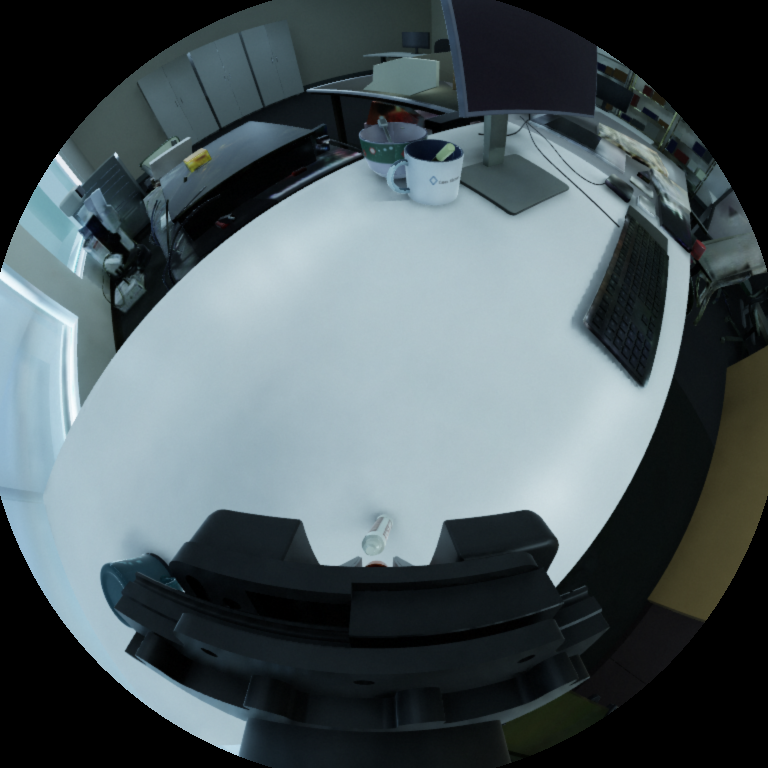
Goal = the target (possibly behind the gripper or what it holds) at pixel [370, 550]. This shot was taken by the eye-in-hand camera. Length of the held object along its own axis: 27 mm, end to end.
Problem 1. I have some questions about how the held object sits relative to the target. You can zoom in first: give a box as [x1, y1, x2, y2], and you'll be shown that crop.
[330, 510, 430, 610]
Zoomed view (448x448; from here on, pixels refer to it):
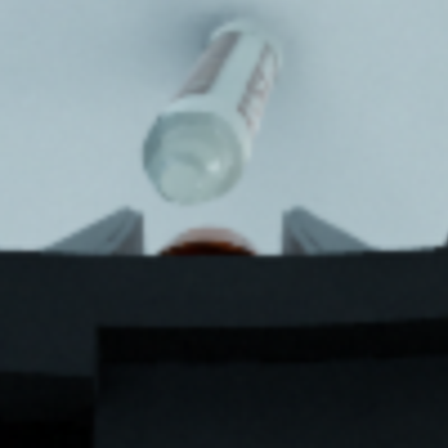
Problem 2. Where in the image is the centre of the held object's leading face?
(212, 277)
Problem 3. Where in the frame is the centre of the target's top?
(179, 183)
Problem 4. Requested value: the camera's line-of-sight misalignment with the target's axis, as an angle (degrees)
18 degrees
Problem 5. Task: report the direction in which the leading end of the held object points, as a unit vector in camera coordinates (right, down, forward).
[0.04, 0.43, 0.90]
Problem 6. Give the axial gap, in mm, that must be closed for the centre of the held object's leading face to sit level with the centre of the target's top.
29.2 mm
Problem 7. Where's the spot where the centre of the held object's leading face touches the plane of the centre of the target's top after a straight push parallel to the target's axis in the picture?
(229, 211)
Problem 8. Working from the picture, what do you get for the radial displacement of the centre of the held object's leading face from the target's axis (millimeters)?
8.8 mm
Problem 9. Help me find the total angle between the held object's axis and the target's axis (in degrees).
8 degrees
